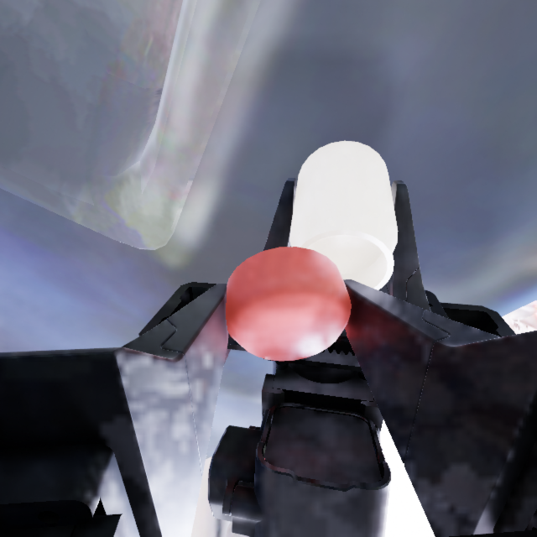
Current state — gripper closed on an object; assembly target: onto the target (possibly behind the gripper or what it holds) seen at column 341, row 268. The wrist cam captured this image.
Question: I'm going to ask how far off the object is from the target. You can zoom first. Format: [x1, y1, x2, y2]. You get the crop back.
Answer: [190, 150, 490, 450]
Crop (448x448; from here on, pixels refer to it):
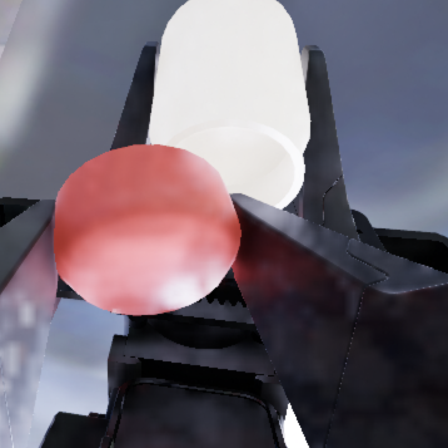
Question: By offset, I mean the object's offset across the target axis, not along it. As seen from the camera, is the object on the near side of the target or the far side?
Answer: far
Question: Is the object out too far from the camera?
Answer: Yes
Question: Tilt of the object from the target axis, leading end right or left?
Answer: left
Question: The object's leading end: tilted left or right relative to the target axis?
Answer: left
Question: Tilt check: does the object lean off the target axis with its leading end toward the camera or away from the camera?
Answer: away
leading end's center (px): (141, 213)
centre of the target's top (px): (226, 177)
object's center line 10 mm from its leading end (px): (146, 245)
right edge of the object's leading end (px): (227, 207)
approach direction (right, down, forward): [0.16, -0.70, 0.69]
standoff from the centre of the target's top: 6.9 mm
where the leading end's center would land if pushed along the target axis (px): (145, 192)
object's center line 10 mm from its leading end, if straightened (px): (135, 247)
